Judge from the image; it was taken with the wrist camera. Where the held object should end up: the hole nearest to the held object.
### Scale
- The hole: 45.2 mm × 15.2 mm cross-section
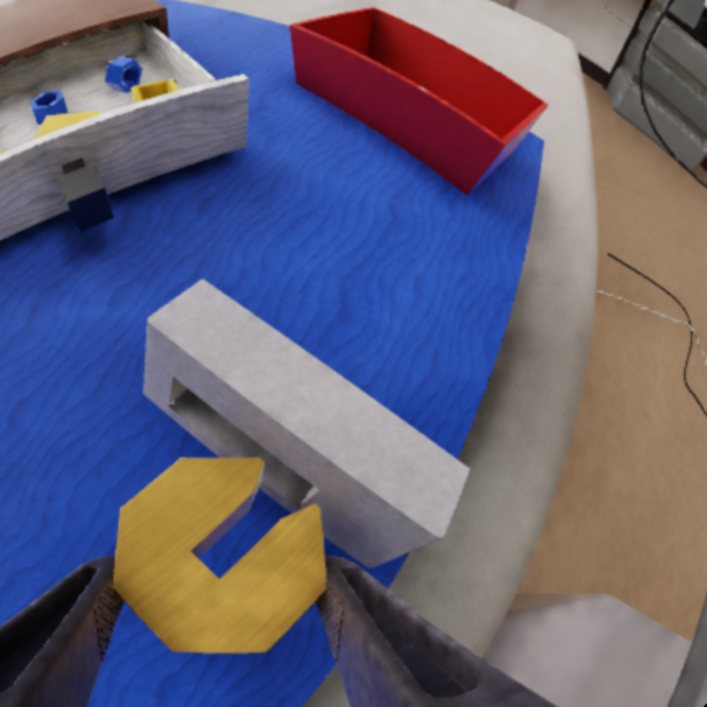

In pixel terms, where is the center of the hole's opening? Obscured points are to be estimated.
[237, 445]

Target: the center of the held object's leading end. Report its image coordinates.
[286, 491]

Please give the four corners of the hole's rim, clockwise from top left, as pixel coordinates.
[172, 376], [319, 489], [298, 508], [168, 406]

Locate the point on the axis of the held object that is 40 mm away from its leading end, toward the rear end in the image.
[160, 609]

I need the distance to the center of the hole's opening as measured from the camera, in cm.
10.9 cm

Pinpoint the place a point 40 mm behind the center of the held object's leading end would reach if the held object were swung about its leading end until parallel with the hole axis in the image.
[175, 623]

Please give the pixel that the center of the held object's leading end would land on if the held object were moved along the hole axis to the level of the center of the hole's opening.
[293, 482]

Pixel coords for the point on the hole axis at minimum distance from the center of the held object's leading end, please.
[229, 454]

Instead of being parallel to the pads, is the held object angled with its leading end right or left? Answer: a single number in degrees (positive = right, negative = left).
45

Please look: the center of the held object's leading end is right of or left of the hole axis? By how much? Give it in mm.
right, 16.7 mm

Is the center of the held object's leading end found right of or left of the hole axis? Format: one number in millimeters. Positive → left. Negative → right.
-16.7

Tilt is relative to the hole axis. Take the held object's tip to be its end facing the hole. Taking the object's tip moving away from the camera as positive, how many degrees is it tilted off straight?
-8°

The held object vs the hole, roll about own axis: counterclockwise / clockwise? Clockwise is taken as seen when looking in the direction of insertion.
counterclockwise

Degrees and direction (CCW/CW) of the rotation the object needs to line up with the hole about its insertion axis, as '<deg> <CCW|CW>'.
8 CW

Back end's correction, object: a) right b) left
a

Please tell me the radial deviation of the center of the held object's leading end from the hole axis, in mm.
17.1 mm
